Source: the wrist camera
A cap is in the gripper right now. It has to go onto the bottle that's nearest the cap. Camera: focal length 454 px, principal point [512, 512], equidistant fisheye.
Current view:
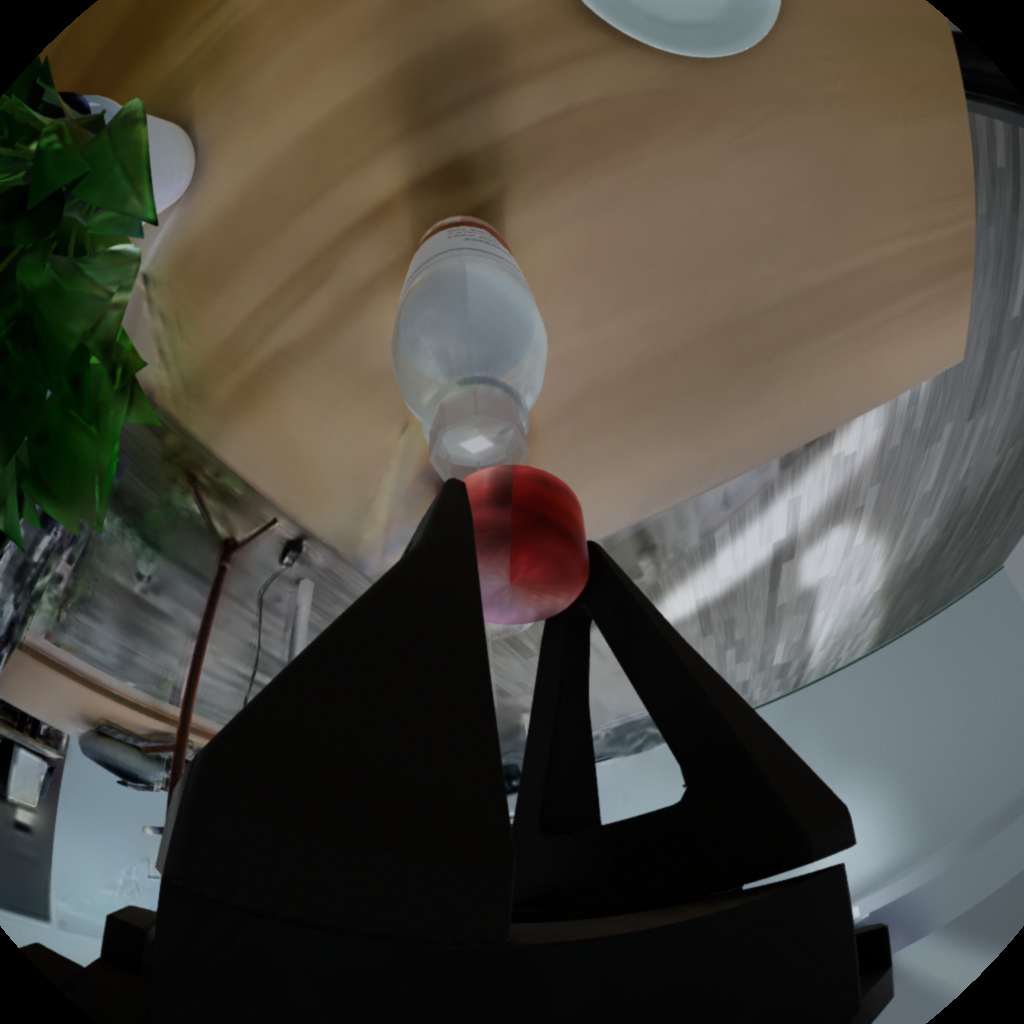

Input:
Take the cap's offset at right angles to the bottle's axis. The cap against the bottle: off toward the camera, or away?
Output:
toward the camera
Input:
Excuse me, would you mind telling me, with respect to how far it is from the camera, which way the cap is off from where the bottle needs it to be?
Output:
Too near the camera
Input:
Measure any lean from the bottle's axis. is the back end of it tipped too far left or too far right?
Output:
left
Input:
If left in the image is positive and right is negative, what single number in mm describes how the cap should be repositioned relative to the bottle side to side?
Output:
+5.7 mm
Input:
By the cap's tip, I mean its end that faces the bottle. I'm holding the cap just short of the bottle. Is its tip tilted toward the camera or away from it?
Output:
Away from the camera.
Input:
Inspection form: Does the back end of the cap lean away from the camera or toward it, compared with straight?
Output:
The back end leans 5° toward the camera.
